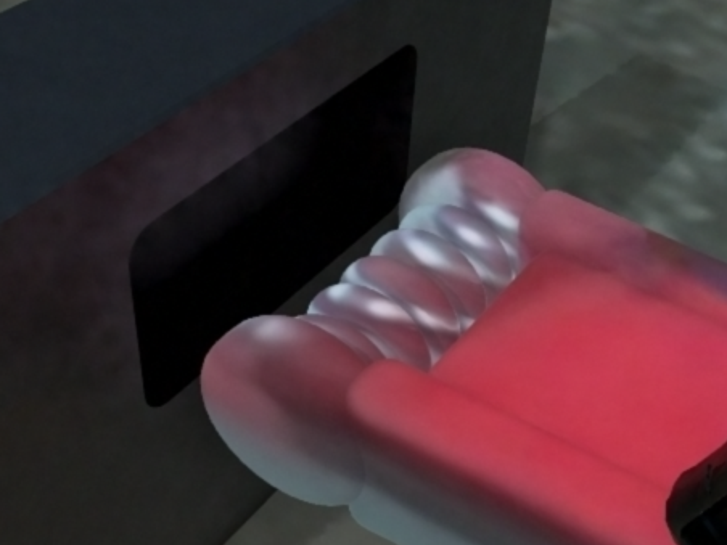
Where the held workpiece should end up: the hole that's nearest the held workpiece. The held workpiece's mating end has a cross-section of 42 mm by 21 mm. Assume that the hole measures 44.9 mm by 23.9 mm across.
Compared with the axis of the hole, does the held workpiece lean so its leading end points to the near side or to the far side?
far side
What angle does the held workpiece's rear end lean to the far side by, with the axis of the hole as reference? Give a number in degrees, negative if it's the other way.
-2.9
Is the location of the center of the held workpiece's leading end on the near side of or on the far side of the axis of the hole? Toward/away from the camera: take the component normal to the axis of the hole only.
far side
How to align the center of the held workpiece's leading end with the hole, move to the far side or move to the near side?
near side
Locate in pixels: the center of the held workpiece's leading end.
[320, 277]
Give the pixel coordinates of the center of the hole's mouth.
[291, 216]
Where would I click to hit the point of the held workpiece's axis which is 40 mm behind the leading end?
[639, 428]
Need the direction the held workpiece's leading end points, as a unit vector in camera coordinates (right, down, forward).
[-0.89, -0.40, 0.21]
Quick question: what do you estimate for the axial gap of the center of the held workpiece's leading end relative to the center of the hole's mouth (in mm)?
2.8 mm
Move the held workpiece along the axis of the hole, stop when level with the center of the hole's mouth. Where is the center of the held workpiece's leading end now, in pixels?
[299, 266]
